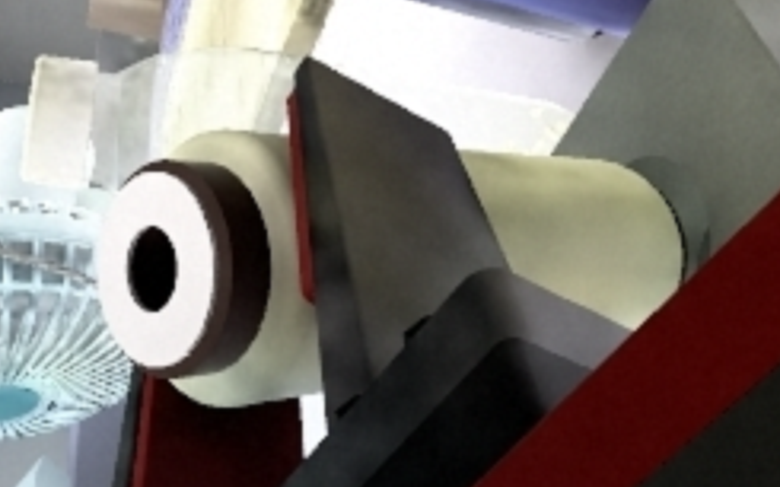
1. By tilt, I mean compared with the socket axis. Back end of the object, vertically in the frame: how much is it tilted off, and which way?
4.2°, down
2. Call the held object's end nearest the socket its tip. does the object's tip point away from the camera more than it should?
yes
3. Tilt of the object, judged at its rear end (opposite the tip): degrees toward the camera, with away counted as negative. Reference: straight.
29.1°
